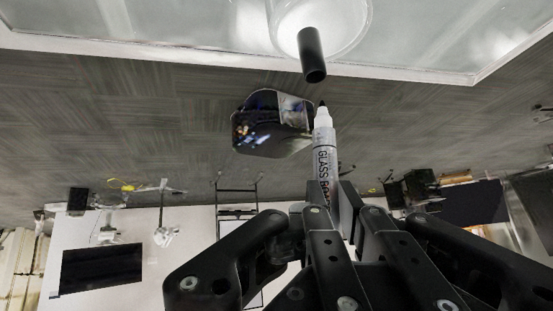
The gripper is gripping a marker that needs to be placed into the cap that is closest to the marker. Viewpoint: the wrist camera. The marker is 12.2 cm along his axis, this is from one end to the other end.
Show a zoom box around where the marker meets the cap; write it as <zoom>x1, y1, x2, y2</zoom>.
<zoom>250, 60, 350, 160</zoom>
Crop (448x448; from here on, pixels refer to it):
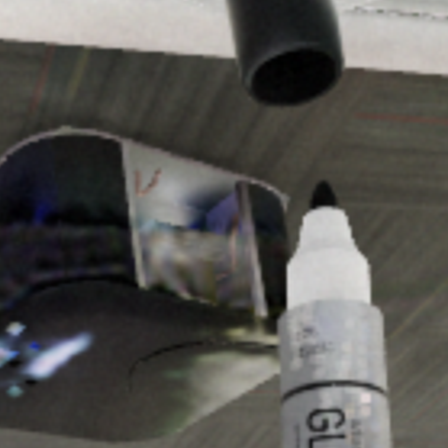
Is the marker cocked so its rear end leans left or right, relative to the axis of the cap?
Left
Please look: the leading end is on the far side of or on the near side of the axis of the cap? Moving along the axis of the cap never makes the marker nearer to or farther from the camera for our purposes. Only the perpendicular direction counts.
Far side
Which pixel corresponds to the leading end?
(322, 182)
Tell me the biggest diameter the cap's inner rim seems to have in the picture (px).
87
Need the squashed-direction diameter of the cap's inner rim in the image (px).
52
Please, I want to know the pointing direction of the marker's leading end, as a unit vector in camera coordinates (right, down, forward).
[0.01, -0.94, 0.34]
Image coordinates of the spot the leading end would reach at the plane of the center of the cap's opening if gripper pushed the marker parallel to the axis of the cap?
(308, 108)
